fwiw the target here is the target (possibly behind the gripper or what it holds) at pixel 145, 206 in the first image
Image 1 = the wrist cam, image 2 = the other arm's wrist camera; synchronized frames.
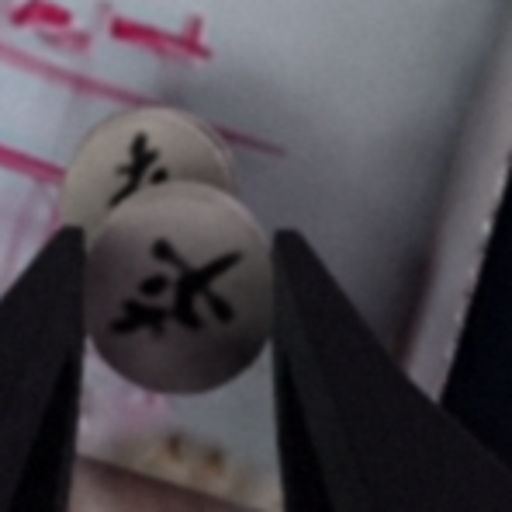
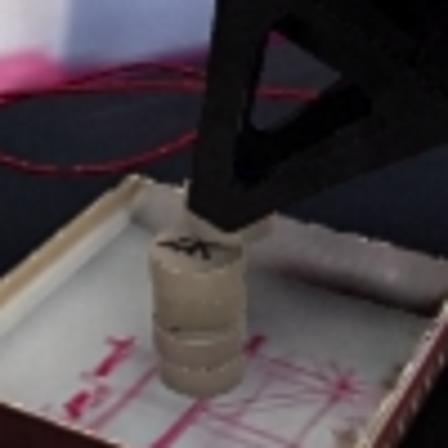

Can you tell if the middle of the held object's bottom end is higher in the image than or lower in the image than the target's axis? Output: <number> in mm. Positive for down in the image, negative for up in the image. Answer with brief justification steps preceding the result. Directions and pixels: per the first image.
Leading end at [180, 272], target at [145, 206]
Gap along the axis ≈ 6.1 mm
Pushed straight on, it lands at [180, 260]
Its miss has a component of 53.9 px down in the image
Scale that way ≈ 6.69 px/mm
Offset = 53.9 / 6.69 = 8.1 mm
Final answer: 8.1
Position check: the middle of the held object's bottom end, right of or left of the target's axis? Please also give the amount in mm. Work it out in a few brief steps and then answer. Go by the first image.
Leading end at [180, 272], target at [145, 206]
Gap along the axis ≈ 6.1 mm
Pushed straight on, it lands at [180, 260]
Its miss has a component of 34.9 px right
Scale that way ≈ 6.64 px/mm
Offset = 34.9 / 6.64 = 5.3 mm
Final answer: 5.3 mm right
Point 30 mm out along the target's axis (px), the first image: [131, 263]
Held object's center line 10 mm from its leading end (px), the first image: [179, 296]
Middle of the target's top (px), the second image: [197, 246]
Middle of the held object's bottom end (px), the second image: [229, 220]
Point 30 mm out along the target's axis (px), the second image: [198, 149]
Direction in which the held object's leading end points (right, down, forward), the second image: [-0.02, 0.84, 0.55]
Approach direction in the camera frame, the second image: [0.00, 0.84, 0.54]
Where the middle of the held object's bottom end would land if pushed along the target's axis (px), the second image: [228, 239]
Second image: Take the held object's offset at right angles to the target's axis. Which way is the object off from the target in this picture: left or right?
right
